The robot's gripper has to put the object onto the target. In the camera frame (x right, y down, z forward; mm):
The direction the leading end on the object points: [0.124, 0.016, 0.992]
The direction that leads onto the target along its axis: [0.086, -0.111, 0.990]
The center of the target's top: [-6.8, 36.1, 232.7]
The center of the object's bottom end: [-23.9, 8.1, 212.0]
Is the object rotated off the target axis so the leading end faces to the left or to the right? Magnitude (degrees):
2° right

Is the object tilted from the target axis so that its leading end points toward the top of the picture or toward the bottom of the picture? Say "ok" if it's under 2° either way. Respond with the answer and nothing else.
down

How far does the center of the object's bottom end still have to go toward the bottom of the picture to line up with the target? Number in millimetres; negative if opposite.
30.1

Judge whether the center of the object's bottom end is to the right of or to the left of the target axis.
left
